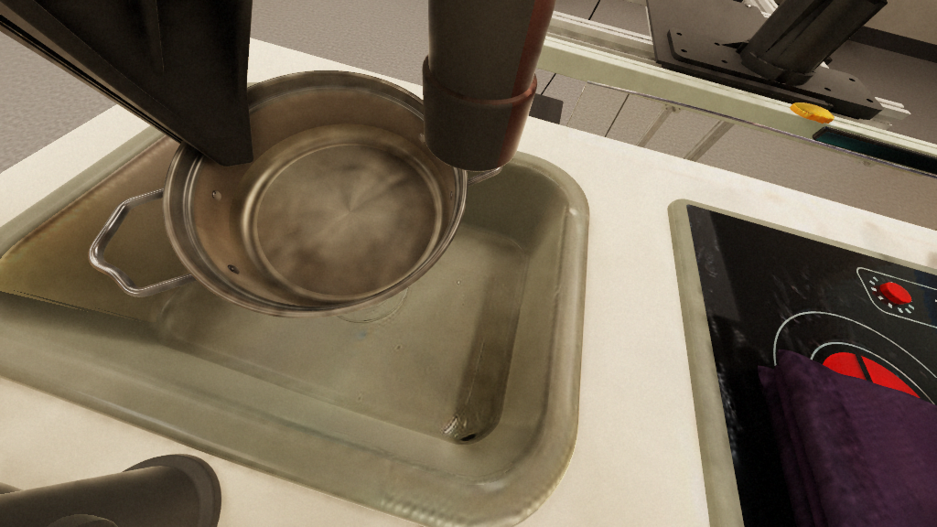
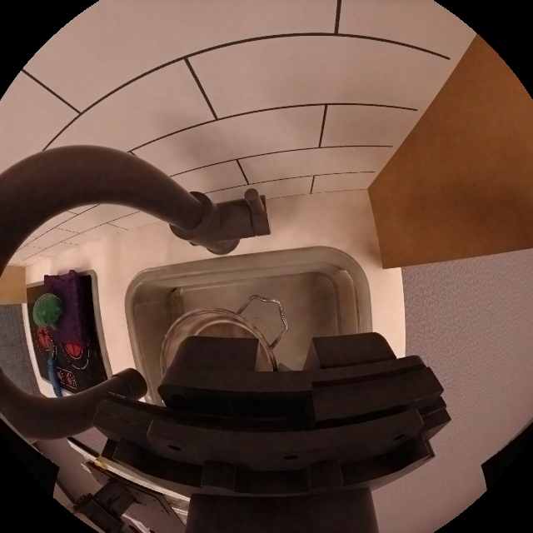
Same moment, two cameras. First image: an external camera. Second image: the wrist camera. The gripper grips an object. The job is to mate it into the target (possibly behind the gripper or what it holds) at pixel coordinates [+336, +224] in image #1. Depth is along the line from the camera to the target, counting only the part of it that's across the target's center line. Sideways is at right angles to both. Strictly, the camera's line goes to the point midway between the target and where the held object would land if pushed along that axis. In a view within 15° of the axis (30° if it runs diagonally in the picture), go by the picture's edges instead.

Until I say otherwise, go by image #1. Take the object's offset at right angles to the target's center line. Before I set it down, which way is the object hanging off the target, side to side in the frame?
Right

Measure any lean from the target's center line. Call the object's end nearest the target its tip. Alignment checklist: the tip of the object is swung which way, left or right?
right

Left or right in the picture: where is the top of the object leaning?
Left

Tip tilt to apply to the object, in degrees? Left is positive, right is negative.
+4°

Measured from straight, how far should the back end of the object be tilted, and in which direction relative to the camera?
9°, away from the camera

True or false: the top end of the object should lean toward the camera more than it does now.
False

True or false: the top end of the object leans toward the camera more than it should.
True
